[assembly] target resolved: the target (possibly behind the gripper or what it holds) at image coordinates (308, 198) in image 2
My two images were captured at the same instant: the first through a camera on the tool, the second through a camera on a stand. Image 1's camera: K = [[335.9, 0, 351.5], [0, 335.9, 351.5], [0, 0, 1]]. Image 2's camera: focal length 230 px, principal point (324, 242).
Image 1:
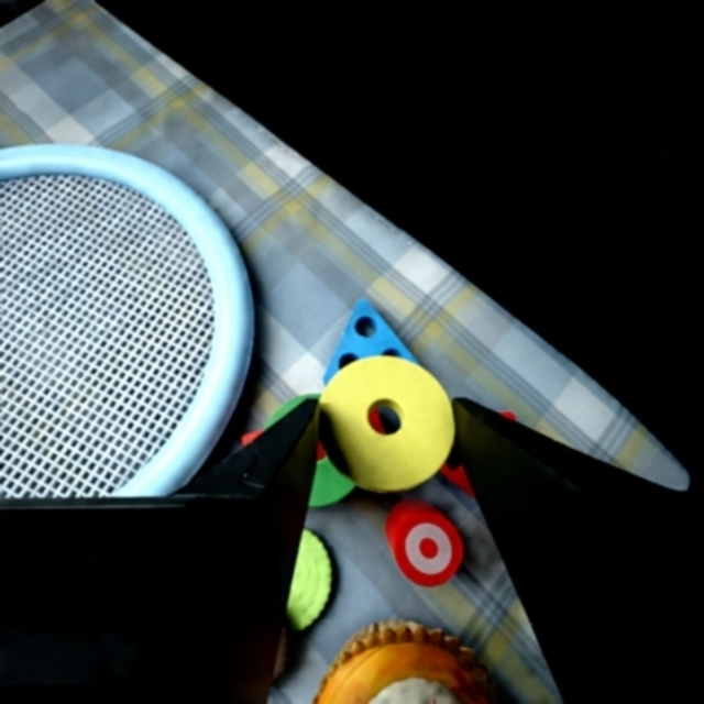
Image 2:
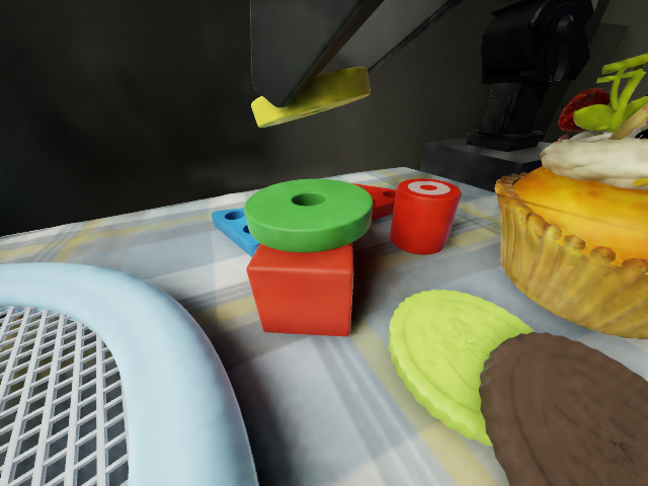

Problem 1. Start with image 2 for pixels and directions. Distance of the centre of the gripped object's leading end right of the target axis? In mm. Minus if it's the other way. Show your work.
Leading end at (313, 112), target at (308, 198)
Gap along the axis ≈ 24.3 mm
Pushed straight on, it lands at (316, 174)
Its miss has a component of 8.9 px right
Scale that way ≈ 2.52 px/mm
Offset = 8.9 / 2.52 = 3.5 mm
Final answer: +3.5
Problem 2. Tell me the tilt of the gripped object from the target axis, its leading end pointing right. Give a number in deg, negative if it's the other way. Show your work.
Leading end at (313, 112)
10 mm back along its center line: (306, 81)
If it were straight, that would be at (312, 80)
The difference has a component of 6.0 px left
At about 2.74 px/mm, that's 6.0 / 2.74 = 2.2 mm
Its tail end leans asin(2.2 / 10) = 13° that way, so its leading end points right
Final answer: +13
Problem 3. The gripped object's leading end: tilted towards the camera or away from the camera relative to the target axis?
towards
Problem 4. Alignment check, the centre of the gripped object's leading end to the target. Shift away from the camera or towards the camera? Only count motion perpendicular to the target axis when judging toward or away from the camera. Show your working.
Leading end at (313, 112), target at (308, 198)
Gap along the axis ≈ 24.3 mm
Pushed straight on, it lands at (316, 174)
Its miss has a component of 22.7 px away from the camera
Scale that way ≈ 0.85 px/mm
Offset = 22.7 / 0.85 = 26.7 mm
Final answer: towards
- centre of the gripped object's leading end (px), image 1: (383, 423)
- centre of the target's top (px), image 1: (314, 447)
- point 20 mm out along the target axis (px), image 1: (309, 449)
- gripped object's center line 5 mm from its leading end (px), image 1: (385, 418)
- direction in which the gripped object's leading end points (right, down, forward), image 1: [-0.02, 0.48, 0.88]
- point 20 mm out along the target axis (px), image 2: (304, 135)
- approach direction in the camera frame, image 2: [0.03, 0.83, 0.55]
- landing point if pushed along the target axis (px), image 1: (376, 426)
